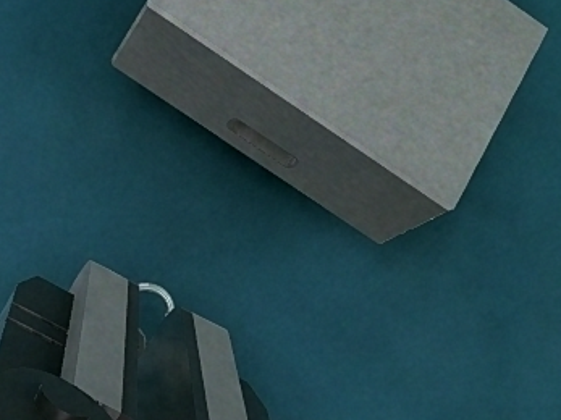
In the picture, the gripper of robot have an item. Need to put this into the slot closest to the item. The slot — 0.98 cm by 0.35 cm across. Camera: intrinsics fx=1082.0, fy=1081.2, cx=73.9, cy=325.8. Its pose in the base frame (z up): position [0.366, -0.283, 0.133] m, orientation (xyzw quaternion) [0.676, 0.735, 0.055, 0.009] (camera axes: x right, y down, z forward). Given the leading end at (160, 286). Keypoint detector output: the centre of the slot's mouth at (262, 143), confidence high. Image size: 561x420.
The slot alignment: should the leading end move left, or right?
Right

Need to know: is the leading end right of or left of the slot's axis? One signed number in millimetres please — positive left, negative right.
+2

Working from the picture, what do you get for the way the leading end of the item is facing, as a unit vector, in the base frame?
[-0.89, 0.42, 0.17]

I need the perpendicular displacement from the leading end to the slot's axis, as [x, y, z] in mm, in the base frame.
[1.0, 1.7, -0.2]

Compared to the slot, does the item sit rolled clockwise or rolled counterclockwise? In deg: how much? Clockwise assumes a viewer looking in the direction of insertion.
Clockwise, 5 degrees

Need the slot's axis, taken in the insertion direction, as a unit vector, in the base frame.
[-0.84, 0.45, -0.29]

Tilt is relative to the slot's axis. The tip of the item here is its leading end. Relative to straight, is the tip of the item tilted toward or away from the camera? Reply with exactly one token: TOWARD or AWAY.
TOWARD

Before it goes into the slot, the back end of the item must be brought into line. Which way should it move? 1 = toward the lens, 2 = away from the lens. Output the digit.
1

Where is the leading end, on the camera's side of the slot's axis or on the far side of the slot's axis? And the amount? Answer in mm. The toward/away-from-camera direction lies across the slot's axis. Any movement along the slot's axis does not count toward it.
Camera's side, 1 mm

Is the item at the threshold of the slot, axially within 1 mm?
No

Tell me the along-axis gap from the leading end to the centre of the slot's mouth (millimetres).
25 mm

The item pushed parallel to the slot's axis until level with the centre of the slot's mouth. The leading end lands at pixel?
(250, 134)

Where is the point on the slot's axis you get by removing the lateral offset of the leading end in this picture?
(173, 295)

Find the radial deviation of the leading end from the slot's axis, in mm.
2 mm
